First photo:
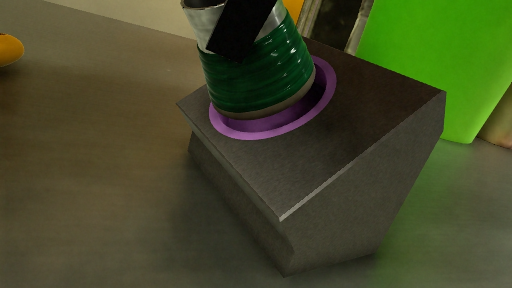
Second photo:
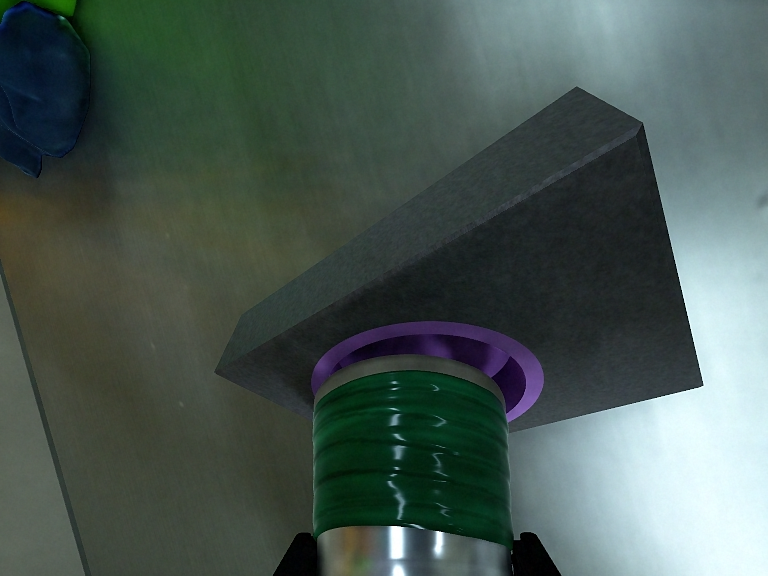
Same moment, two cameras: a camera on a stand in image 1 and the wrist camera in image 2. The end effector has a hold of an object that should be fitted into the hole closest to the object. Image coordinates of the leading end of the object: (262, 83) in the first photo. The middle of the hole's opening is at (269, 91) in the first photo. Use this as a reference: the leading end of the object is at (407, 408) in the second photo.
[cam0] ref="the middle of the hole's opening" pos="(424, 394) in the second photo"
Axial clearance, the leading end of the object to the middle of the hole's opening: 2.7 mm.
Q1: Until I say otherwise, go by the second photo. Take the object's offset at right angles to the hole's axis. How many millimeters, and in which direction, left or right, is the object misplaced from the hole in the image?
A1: 5 mm, left
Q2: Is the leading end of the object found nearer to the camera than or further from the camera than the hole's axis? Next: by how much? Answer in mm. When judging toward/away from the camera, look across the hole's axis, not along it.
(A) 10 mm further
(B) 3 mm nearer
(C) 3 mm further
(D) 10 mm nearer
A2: C
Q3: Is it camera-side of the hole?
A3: No.
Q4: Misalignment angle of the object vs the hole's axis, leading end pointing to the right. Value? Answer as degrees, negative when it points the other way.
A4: 0
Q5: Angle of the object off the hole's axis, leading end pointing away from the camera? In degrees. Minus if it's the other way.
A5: 1
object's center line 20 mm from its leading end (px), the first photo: (250, 51)
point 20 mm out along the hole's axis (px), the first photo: (257, 59)
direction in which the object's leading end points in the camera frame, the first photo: [0.30, 0.68, 0.67]
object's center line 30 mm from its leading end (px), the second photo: (410, 526)
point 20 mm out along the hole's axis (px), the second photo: (428, 465)
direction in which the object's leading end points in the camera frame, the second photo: [0.04, -0.67, 0.74]
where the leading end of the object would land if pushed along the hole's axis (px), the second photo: (407, 400)
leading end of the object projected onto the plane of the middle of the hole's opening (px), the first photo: (263, 87)
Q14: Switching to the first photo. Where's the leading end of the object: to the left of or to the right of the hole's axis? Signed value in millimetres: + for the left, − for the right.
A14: 2
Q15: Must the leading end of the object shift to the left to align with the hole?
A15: no
